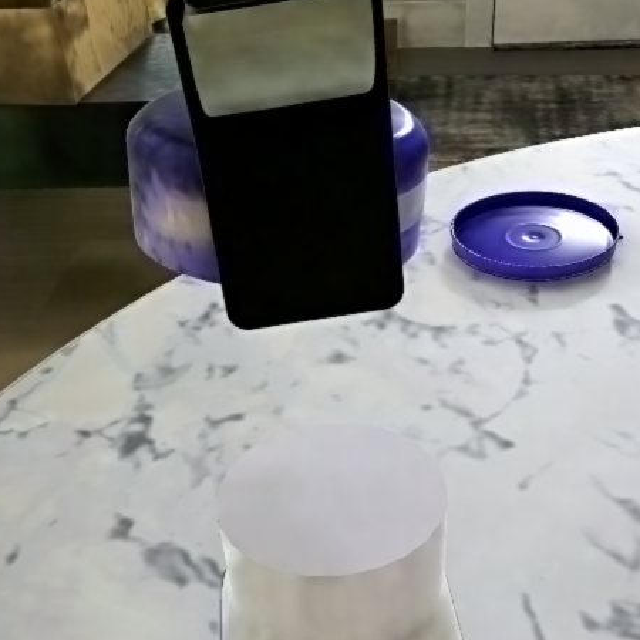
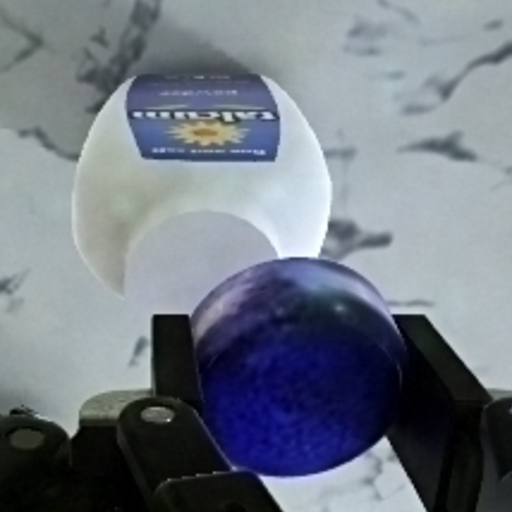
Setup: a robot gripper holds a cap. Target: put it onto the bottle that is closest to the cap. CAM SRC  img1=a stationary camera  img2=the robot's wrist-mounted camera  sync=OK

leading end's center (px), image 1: (278, 232)
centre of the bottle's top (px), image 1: (330, 492)
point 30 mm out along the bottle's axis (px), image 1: (315, 324)
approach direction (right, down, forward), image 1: [0.05, 0.73, 0.68]
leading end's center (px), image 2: (285, 349)
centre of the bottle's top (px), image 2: (202, 286)
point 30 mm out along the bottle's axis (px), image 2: (205, 347)
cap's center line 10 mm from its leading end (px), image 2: (293, 380)
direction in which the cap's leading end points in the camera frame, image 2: [-0.01, -0.59, 0.81]
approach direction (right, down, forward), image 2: [0.06, -0.50, 0.87]
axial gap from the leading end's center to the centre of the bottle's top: 36 mm
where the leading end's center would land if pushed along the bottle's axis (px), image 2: (269, 274)
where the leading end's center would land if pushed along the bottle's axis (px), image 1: (300, 436)

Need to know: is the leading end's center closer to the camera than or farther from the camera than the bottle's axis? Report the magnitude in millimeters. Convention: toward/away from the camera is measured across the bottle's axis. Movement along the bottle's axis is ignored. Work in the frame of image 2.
1 mm closer

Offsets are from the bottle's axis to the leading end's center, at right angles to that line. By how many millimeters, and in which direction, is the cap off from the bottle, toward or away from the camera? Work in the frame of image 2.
1 mm toward the camera

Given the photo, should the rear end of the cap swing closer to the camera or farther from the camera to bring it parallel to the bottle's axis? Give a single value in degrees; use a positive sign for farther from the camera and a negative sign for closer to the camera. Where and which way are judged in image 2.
-7

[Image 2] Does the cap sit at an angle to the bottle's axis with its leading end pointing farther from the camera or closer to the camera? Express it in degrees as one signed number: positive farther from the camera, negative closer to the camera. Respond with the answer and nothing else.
-7

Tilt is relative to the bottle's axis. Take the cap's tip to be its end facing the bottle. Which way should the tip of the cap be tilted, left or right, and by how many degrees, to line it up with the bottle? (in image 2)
Right, 3 degrees

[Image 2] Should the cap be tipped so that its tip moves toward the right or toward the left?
Its tip should move toward the right.

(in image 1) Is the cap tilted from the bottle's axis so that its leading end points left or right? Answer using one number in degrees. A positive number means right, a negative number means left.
-6

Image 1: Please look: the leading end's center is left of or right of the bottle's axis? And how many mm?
4 mm left

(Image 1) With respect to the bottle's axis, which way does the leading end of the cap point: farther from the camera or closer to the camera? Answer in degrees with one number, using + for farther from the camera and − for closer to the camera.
-4

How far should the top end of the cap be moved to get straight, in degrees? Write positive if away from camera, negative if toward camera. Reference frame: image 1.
-4°
